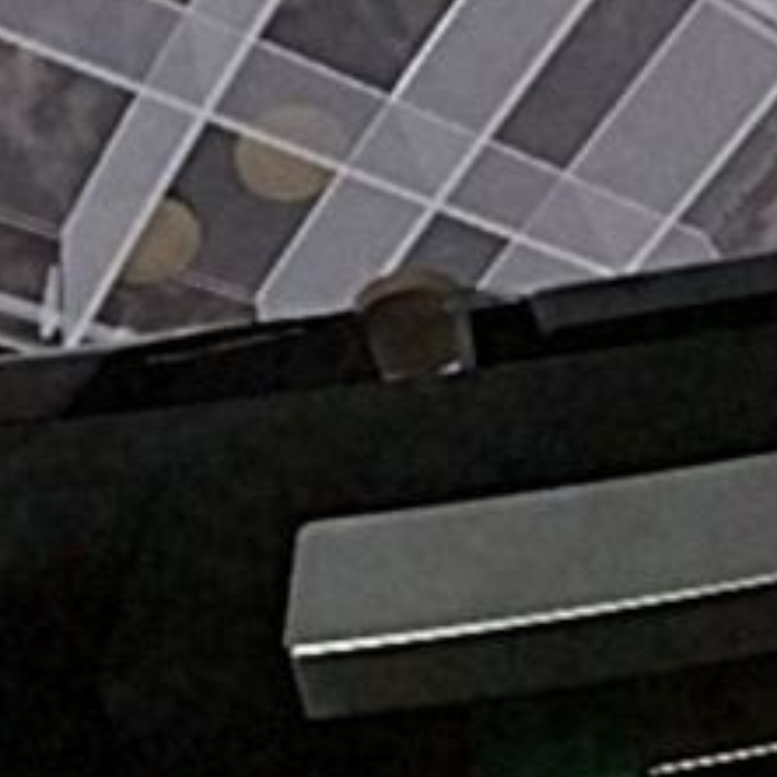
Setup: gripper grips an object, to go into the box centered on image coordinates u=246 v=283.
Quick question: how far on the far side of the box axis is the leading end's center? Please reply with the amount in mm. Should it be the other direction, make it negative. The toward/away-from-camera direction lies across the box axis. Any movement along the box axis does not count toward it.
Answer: 5.3
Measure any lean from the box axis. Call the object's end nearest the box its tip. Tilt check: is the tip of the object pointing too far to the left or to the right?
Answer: right
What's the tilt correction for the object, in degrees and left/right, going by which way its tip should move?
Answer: 10° left
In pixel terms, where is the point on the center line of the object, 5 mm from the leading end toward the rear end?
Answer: (414, 339)
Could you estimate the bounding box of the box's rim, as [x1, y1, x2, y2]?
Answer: [71, 120, 430, 416]
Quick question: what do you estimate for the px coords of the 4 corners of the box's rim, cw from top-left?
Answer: (207, 120), (430, 207), (280, 416), (71, 356)
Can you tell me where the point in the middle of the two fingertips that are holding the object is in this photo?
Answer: (423, 372)
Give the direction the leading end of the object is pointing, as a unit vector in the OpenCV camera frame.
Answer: [-0.14, -0.63, 0.77]
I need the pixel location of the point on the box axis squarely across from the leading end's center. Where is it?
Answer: (251, 307)
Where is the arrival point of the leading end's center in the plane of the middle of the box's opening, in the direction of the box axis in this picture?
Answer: (403, 280)
